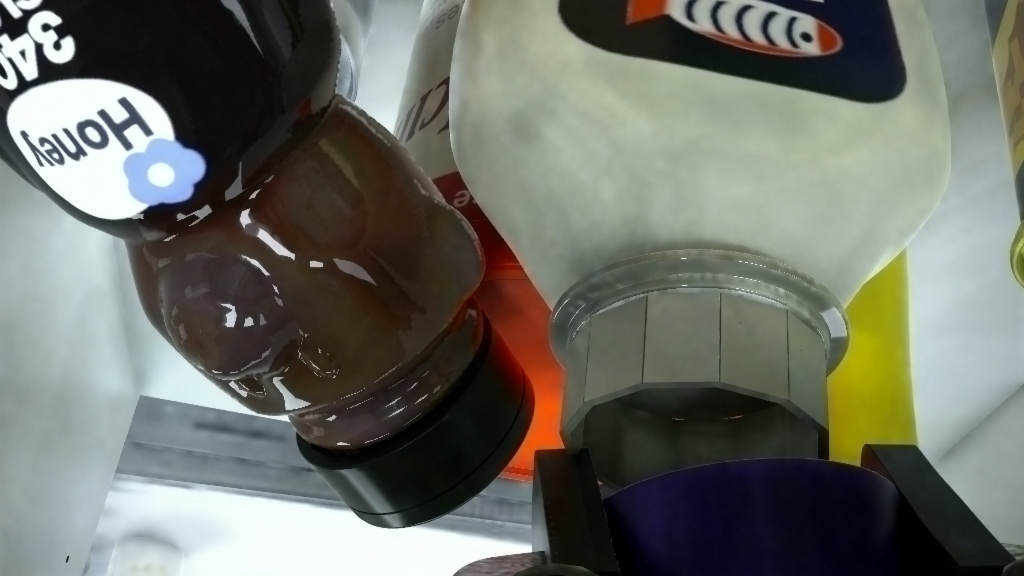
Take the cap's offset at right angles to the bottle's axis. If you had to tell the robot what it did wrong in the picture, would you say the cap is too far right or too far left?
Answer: I'd say it's too far right.
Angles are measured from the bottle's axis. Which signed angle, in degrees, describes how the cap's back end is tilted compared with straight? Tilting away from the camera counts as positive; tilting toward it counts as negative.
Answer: +4°
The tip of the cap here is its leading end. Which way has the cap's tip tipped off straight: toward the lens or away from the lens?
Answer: Toward the lens, by 4°.
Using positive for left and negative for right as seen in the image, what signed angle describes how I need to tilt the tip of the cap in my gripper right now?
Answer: -7°
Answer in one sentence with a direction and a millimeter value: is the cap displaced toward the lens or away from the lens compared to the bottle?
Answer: It is displaced 6.1 mm away from the lens.
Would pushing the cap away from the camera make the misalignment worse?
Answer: Yes
